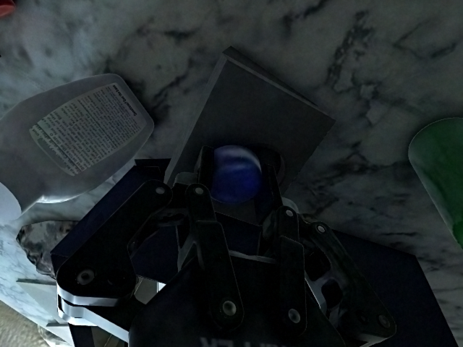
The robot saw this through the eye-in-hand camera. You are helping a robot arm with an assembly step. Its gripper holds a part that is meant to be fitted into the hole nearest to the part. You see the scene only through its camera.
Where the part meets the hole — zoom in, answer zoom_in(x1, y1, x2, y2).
zoom_in(150, 80, 330, 260)
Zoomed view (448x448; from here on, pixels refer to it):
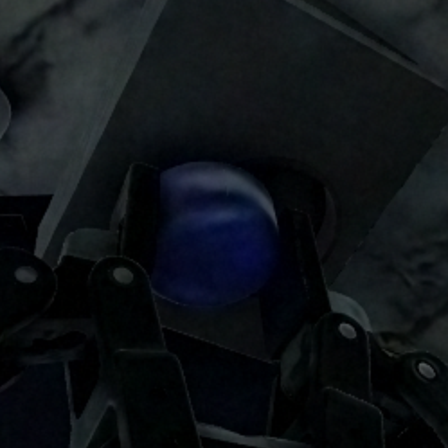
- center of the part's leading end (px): [203, 218]
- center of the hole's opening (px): [261, 231]
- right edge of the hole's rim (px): [334, 207]
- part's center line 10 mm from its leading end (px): [204, 242]
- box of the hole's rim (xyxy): [186, 162, 335, 292]
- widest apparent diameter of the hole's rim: 153 px
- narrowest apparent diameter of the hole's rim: 125 px
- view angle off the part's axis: 41°
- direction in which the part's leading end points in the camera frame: [-0.02, -0.66, 0.75]
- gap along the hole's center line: 6.7 mm
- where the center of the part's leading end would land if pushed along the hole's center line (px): [200, 206]
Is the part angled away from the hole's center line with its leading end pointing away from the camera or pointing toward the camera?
toward
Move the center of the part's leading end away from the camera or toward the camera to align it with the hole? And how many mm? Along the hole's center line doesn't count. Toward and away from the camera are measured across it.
away, 14.4 mm
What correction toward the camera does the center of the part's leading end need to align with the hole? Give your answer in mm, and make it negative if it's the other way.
-14.4
